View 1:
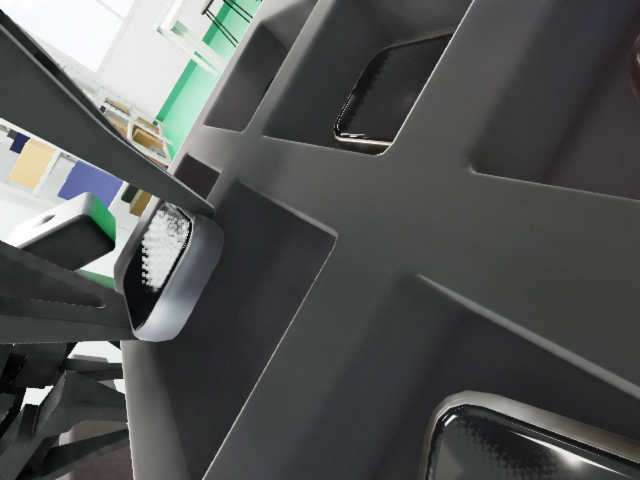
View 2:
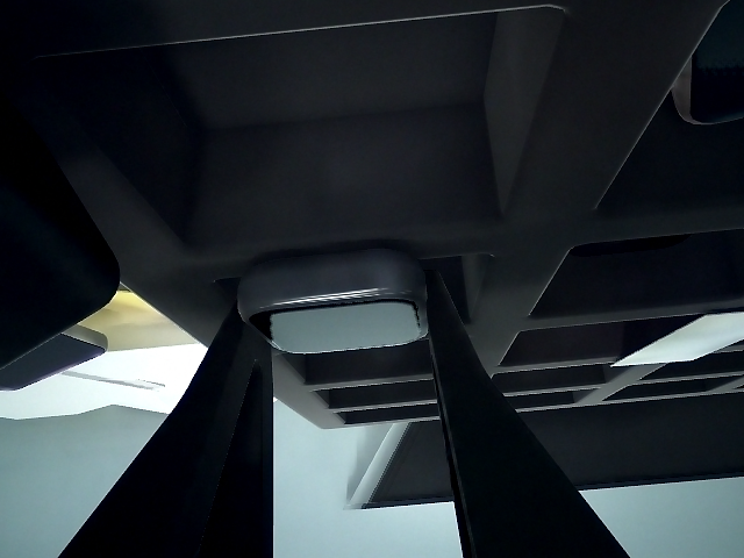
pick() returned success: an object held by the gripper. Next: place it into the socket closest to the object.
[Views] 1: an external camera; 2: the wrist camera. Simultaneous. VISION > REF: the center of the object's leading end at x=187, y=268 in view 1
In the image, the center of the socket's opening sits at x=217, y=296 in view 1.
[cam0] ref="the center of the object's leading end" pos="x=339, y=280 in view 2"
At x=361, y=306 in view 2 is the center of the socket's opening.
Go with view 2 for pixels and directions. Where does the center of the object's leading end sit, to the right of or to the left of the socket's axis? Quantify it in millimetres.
4.6 mm left
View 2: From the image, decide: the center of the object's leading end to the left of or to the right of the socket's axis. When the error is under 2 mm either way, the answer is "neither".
Left
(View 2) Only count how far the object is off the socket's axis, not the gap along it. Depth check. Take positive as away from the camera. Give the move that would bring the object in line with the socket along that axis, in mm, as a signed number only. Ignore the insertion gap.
+24.7
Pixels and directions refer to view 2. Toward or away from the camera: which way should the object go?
Away from the camera
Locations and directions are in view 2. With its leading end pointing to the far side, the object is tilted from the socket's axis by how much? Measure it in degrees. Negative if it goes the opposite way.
-1
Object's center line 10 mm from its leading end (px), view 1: x=156, y=258
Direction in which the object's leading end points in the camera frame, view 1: [0.67, 0.36, 0.65]
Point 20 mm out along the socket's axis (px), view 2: x=367, y=384
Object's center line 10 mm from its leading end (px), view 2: x=342, y=324
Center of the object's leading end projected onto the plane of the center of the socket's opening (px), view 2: x=339, y=276
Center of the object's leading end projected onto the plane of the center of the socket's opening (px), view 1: x=190, y=268
